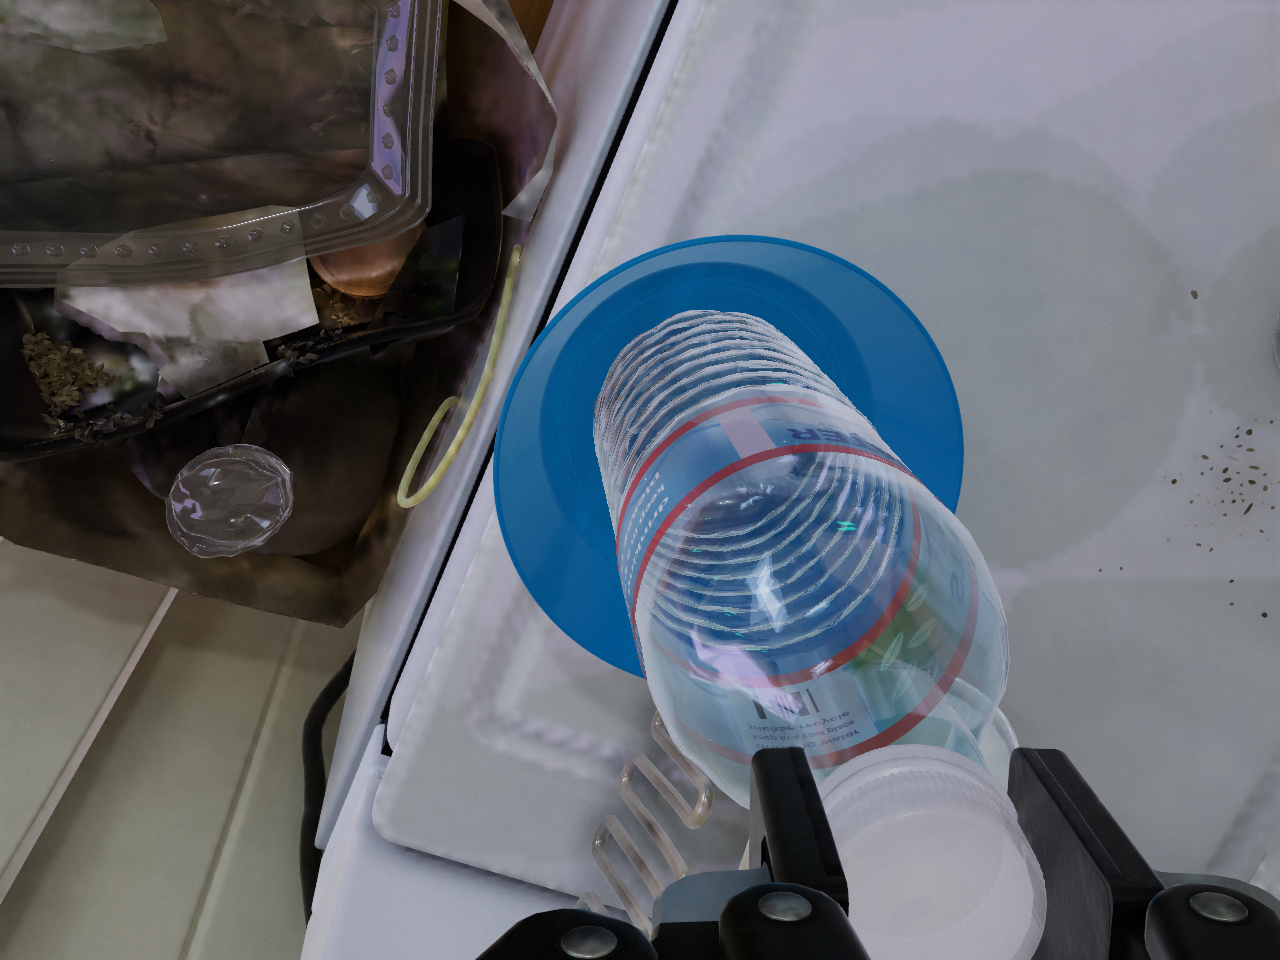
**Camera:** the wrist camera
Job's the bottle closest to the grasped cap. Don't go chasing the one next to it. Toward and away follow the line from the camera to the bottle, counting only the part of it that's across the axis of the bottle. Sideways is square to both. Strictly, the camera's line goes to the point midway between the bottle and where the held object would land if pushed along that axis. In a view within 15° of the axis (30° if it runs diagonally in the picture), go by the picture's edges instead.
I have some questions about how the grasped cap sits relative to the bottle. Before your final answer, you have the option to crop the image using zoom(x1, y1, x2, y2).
zoom(690, 460, 1190, 960)
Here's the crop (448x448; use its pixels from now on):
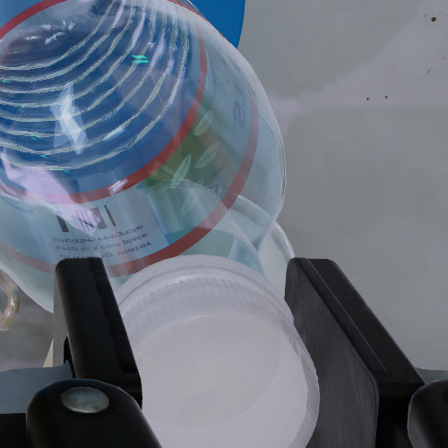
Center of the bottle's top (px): (192, 297)
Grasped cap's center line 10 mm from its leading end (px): (208, 387)
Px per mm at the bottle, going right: 6.4

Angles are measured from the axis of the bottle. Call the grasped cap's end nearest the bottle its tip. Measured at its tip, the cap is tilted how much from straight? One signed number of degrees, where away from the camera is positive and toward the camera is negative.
+8.6°

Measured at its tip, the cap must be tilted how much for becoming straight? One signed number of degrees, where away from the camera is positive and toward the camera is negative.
-8.6°
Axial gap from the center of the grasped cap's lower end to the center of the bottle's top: 19.4 mm
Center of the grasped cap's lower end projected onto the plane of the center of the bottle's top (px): (156, 277)
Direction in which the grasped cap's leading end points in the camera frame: [0.01, -0.21, 0.98]
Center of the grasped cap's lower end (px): (194, 349)

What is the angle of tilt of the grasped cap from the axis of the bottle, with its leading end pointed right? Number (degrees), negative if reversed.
3.3

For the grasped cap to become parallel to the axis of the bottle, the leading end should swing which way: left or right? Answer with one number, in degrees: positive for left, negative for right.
3.3
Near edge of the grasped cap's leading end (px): (149, 265)

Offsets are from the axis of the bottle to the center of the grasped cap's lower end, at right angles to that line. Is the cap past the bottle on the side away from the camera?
No

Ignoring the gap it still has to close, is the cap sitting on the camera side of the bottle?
Yes
